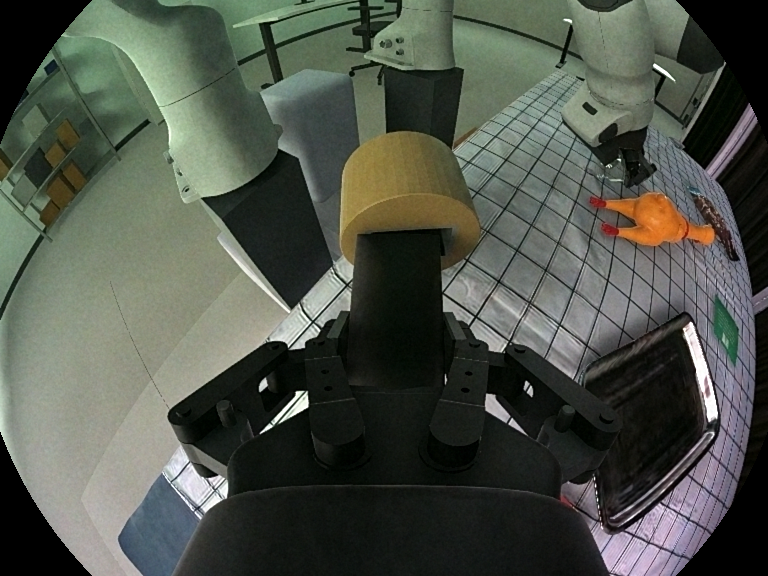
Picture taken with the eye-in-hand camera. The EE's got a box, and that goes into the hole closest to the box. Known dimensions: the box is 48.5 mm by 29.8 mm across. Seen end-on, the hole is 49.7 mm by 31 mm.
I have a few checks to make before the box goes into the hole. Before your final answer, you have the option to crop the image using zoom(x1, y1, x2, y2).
zoom(320, 150, 570, 400)
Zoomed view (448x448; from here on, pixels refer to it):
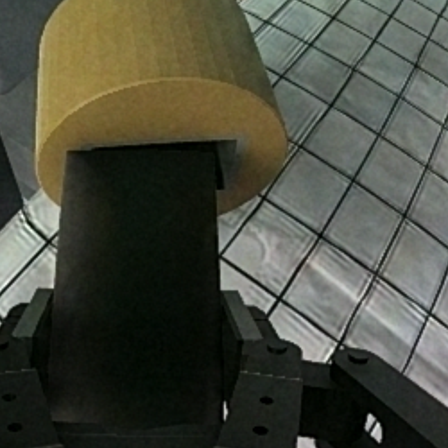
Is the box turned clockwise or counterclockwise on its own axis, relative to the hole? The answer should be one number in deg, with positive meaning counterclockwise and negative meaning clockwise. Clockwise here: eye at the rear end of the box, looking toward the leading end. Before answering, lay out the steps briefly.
Across its leading end, its midline runs from [71, 173] to [210, 175]
Matched to the hole, that would run from [70, 173] to [210, 175]
So it's rolled about 1° counterclockwise
So: 1
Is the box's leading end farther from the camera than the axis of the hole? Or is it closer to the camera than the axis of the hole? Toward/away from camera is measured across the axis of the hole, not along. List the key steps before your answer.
Leading end at [140, 174], hole at [164, 169]
Gap along the axis ≈ 3.0 mm
Pushed straight in, it lands at [139, 167]
Its miss has a component of 5.7 px closer to the camera
Scale that way ≈ 1.63 px/mm
Offset = 5.7 / 1.63 = 3.5 mm
So: closer
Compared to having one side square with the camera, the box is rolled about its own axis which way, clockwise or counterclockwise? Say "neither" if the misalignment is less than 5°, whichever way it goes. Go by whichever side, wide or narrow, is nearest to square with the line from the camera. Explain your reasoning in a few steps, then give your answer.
Across its leading end, its midline runs from [71, 173] to [210, 175]
Square to the camera, that would run from [70, 173] to [210, 175]
So it's rolled about 1° counterclockwise
So: neither
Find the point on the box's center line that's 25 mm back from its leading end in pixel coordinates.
[139, 238]
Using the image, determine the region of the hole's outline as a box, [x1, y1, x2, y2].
[90, 139, 239, 197]
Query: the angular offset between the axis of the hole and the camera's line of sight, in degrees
55
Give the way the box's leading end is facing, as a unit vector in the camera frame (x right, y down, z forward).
[0.04, -0.90, 0.44]
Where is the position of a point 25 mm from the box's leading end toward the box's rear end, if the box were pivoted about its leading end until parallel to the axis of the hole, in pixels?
[147, 238]
